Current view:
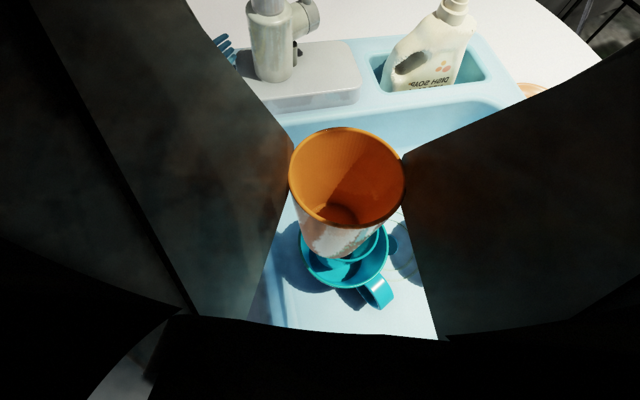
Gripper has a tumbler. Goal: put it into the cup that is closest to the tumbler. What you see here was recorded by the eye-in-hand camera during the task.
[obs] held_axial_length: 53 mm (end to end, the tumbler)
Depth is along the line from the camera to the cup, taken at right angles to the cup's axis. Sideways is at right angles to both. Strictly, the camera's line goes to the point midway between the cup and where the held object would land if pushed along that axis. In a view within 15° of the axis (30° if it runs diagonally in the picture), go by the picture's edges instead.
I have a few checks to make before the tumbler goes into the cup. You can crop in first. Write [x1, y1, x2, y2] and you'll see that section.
[200, 120, 420, 340]
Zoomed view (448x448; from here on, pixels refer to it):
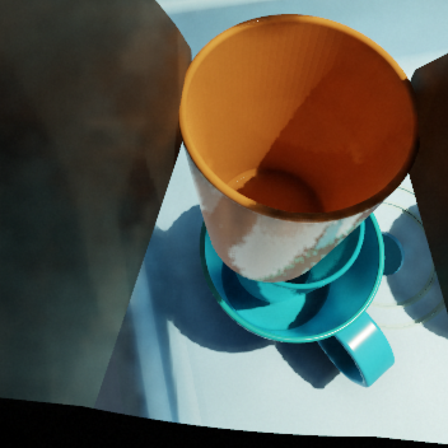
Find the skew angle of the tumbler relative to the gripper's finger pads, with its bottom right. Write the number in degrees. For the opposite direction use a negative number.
-2
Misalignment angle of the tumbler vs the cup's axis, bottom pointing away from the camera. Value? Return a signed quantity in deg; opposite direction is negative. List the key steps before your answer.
If it were straight, the tumbler would be seen about 19° from end-on
It's seen about 23° from end-on
Its back end leans 23 - 19 = 4° farther from the camera, so its bottom points closer to the camera
So: -4
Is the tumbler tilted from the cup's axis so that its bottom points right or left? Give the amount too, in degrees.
3° right
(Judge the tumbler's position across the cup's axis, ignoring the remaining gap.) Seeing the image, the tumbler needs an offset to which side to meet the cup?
The right
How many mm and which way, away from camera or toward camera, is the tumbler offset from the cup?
13.4 mm toward the camera.
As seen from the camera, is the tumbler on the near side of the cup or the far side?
near
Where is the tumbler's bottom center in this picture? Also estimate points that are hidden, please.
(268, 223)
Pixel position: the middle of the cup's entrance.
(296, 219)
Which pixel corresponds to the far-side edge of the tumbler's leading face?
(292, 175)
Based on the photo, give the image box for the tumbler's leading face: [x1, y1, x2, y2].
[207, 169, 329, 283]
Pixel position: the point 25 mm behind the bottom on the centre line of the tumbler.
(280, 179)
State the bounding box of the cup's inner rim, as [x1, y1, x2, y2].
[233, 160, 359, 283]
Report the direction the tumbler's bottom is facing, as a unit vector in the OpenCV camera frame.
[-0.07, 0.47, 0.88]
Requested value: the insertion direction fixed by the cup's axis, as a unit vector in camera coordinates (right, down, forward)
[-0.08, 0.40, 0.91]
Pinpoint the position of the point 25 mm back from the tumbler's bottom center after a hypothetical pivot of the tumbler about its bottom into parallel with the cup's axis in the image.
(283, 187)
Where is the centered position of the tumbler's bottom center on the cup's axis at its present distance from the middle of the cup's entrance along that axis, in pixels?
(312, 190)
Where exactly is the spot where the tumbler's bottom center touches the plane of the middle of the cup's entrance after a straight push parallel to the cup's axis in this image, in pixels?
(258, 249)
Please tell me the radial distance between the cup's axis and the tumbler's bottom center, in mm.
14.8
